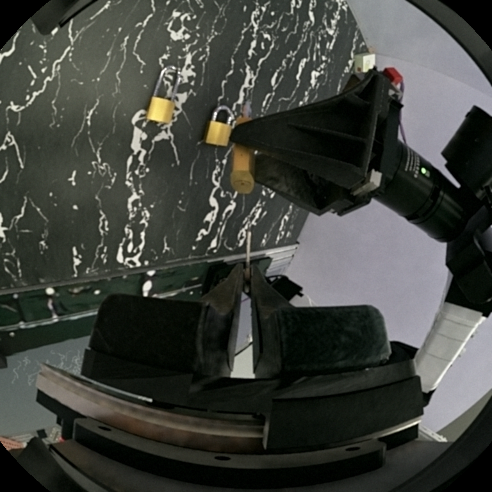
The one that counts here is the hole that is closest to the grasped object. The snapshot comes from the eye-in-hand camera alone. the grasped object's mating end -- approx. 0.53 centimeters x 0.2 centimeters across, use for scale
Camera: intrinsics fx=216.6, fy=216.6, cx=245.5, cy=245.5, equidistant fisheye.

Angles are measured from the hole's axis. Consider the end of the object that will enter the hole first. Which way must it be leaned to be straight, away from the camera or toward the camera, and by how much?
Away from the camera, 7°
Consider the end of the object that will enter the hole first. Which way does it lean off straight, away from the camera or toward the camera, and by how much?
Toward the camera, 7°
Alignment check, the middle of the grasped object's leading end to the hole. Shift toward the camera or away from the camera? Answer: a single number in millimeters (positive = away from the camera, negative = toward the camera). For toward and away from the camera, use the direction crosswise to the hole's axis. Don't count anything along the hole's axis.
+2
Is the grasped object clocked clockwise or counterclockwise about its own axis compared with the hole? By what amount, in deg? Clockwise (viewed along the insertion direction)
Can't tell exactly from this view: probably between 17° clockwise and 41° counterclockwise. I'd look again from closer, or from another side.
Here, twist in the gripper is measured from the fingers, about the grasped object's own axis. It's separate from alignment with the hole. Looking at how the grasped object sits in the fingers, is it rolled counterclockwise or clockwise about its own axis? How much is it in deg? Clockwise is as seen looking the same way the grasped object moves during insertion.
Hard to tell from this view: somewhere between 42° clockwise and 16° counterclockwise. I'd look again from closer, or from another side.
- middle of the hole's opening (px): (242, 183)
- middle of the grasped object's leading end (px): (249, 229)
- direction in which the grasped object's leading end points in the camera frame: [0.04, -1.00, -0.08]
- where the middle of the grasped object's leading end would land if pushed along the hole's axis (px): (251, 183)
